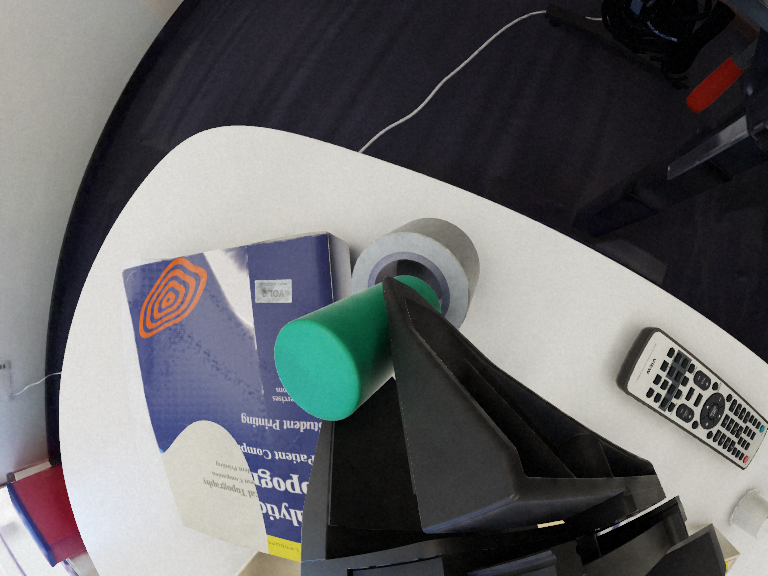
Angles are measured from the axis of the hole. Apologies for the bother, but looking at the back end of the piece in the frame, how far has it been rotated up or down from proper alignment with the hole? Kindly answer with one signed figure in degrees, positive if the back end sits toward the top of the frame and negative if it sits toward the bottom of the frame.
+6°
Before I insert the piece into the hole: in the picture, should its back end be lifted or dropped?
Dropped
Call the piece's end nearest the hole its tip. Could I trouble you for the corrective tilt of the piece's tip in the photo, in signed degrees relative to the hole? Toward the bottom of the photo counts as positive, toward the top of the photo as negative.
-6°
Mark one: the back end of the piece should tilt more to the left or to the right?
right
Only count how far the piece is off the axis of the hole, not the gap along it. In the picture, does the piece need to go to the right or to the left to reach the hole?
It needs to go to the left.
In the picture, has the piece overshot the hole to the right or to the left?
It has overshot to the right.
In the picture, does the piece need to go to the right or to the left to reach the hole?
It needs to go to the left.
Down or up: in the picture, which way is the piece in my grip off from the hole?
down
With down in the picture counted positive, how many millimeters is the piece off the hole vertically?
2.8 mm
